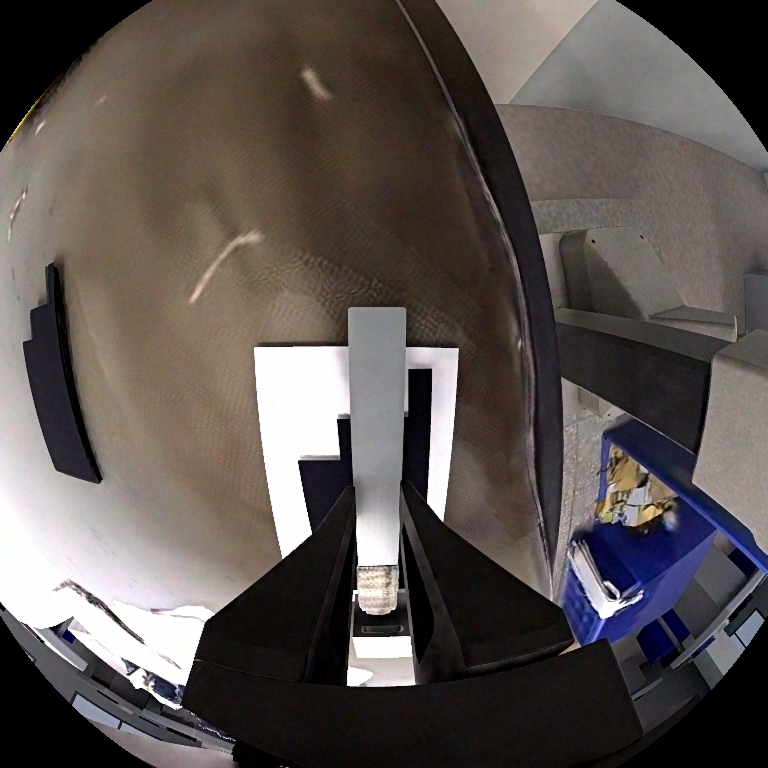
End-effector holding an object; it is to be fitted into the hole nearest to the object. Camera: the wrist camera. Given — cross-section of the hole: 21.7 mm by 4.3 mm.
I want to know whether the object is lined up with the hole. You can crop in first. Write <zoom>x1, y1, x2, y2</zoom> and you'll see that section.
<zoom>320, 520, 460, 660</zoom>
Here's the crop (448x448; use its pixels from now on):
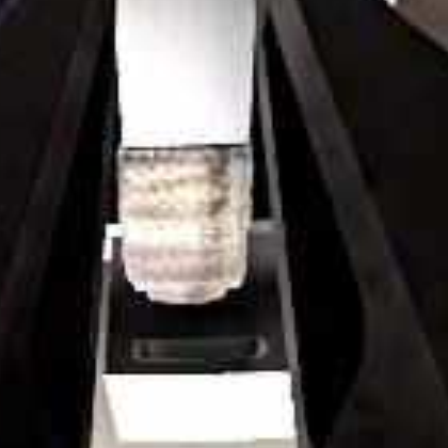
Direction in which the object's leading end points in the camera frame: [-0.01, 0.96, 0.29]

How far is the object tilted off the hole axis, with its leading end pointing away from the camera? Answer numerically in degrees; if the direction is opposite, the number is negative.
0
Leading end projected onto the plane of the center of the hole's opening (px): (189, 341)

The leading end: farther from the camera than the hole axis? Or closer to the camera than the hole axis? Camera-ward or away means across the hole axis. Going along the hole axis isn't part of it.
Farther
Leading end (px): (186, 298)
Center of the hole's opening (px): (199, 349)

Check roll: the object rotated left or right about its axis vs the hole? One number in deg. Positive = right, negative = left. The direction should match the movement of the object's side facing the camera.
2

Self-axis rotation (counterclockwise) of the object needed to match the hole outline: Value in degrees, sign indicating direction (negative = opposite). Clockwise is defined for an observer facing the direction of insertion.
-2
